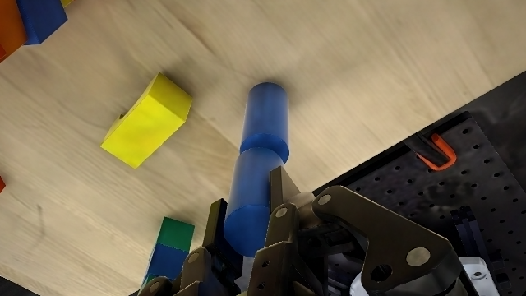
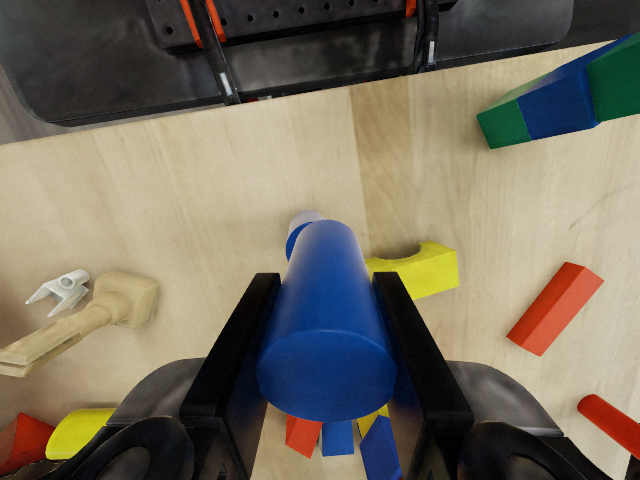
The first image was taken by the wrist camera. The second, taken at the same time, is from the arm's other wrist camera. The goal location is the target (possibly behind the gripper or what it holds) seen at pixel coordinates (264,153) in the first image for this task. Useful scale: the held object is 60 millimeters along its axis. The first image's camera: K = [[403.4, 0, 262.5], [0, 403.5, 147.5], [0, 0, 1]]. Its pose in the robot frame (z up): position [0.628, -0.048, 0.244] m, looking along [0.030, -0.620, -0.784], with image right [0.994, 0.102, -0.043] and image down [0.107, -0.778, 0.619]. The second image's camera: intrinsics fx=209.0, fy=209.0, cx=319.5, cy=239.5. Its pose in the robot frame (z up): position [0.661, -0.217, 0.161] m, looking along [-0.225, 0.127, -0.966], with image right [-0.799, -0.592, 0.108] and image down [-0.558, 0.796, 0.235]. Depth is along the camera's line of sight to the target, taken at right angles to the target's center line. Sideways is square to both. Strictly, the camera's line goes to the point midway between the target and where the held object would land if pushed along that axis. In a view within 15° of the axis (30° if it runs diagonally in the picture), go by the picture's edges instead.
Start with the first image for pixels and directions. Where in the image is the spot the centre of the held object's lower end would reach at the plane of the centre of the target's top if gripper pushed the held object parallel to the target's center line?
[260, 160]
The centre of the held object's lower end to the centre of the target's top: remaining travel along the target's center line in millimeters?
8.9 mm
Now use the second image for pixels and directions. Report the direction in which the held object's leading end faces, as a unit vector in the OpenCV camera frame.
[0.03, -0.41, 0.91]
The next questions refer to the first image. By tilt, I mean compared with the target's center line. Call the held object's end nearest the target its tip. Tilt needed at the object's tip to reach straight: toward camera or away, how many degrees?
Toward, 14°
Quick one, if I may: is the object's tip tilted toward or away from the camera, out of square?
Away
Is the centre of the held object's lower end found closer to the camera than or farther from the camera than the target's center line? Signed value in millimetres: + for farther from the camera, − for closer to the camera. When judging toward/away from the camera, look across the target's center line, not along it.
5.2
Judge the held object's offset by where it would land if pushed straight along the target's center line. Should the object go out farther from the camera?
No
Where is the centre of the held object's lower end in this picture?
[259, 169]
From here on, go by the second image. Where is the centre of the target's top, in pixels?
[315, 250]
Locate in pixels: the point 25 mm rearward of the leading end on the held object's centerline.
[326, 281]
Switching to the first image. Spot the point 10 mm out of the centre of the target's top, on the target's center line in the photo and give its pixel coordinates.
[263, 164]
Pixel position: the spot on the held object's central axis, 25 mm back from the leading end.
[258, 192]
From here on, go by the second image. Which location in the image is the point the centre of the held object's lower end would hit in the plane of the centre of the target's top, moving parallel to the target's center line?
[324, 244]
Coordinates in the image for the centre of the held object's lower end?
[326, 249]
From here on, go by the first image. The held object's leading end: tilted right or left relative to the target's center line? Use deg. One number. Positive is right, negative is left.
-1
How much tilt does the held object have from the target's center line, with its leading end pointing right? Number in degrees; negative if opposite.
-1
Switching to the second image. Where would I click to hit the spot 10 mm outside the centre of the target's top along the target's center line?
[316, 256]
